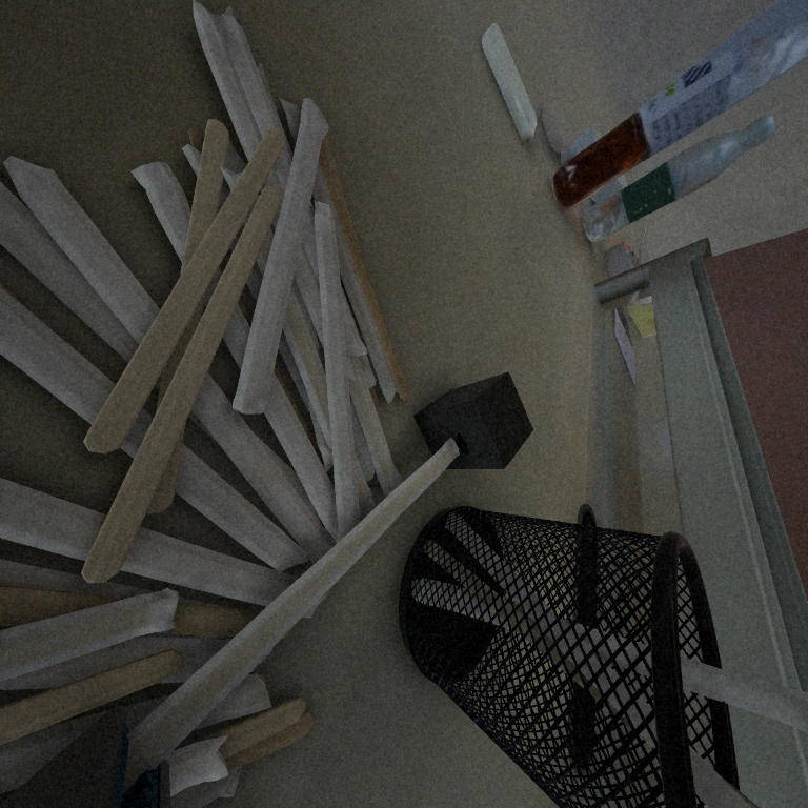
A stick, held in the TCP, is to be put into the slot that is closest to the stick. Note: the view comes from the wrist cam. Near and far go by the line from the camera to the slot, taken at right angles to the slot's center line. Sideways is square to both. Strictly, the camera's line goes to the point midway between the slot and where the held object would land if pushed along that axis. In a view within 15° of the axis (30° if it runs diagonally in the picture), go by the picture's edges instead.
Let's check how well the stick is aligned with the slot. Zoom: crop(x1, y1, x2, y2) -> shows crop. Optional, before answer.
crop(380, 420, 490, 530)
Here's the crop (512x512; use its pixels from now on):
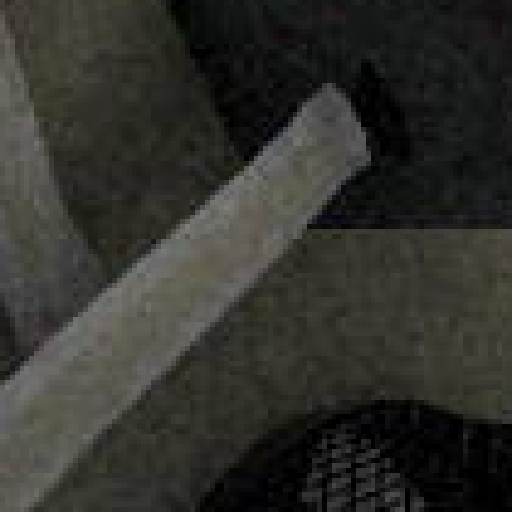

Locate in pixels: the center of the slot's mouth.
(383, 112)

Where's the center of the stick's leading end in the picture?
(351, 119)

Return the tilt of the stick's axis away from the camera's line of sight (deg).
48

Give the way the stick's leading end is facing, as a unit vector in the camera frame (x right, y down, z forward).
[0.66, -0.41, 0.63]

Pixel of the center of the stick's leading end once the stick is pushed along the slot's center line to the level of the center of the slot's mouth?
(356, 114)

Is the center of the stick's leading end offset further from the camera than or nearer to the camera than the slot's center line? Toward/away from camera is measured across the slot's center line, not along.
Further

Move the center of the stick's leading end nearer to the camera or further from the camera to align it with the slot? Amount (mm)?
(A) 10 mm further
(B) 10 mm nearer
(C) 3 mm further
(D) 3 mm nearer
D
